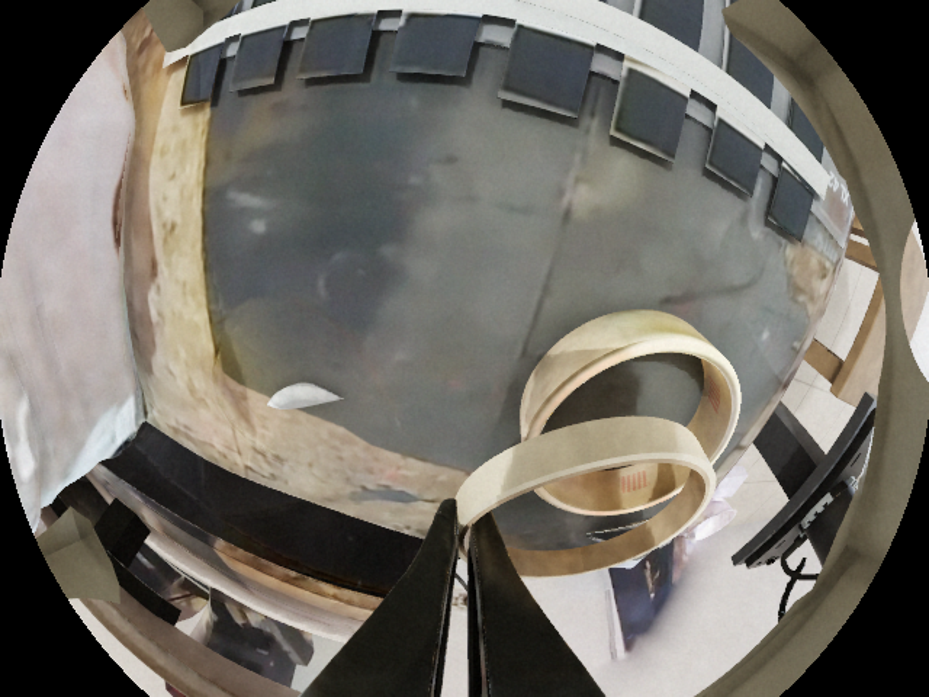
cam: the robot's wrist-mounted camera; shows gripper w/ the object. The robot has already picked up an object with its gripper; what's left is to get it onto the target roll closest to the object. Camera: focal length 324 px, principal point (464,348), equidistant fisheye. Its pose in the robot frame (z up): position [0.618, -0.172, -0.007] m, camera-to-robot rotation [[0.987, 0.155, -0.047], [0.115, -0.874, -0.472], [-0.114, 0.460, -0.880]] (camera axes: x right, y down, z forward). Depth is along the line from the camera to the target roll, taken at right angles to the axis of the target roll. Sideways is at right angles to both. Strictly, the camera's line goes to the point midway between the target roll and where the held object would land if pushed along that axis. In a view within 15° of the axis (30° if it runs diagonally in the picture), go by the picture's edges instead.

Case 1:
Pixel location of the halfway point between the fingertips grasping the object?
(465,511)
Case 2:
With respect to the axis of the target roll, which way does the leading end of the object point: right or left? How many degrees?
1.5° left
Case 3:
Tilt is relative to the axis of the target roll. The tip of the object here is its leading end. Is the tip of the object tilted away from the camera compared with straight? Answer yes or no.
no
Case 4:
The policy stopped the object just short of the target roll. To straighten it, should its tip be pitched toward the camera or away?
Its tip should be pitched away from the camera.
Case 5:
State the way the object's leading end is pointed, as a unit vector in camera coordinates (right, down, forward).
[0.04, -0.54, 0.84]
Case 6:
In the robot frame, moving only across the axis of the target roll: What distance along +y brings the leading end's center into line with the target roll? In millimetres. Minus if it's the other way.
+12.3
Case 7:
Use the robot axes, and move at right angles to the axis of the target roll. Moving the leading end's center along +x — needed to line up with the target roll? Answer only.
yes
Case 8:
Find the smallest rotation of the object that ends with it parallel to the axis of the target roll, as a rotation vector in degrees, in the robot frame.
[-5, -5, 0]
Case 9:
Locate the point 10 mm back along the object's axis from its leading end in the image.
(588,532)
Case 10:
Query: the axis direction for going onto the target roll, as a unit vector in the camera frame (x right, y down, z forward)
[0.11, -0.46, 0.88]
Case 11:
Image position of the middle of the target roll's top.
(640,448)
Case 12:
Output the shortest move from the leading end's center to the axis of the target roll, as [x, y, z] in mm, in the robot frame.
[22.4, 12.3, 0.0]
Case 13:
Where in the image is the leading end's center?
(583,506)
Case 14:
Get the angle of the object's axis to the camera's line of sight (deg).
63.0
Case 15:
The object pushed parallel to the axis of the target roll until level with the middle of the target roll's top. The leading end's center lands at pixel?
(576,467)
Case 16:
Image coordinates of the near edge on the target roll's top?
(616,348)
